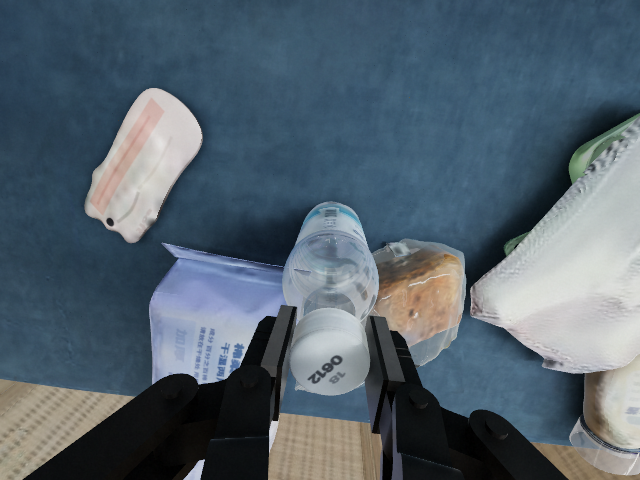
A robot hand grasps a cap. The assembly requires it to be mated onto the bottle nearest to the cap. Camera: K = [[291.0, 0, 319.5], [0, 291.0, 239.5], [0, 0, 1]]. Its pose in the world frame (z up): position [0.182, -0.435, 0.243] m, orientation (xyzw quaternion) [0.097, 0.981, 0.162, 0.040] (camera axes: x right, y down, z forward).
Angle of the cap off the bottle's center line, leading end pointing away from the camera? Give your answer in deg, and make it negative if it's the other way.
0
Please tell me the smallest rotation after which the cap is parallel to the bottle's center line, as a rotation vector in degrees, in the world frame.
[0, 0, 0]
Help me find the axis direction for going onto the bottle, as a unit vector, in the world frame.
[0.00, 0.00, -1.00]
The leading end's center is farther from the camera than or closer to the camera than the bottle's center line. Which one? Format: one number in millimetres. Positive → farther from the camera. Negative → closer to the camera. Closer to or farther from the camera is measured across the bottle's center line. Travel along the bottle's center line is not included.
-2.3
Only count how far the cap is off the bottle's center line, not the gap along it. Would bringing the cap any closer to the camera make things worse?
Yes
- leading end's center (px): [329, 337]
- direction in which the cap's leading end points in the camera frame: [0.04, -0.32, 0.95]
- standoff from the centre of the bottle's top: 9.1 mm
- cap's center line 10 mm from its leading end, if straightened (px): [329, 354]
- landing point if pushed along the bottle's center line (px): [329, 324]
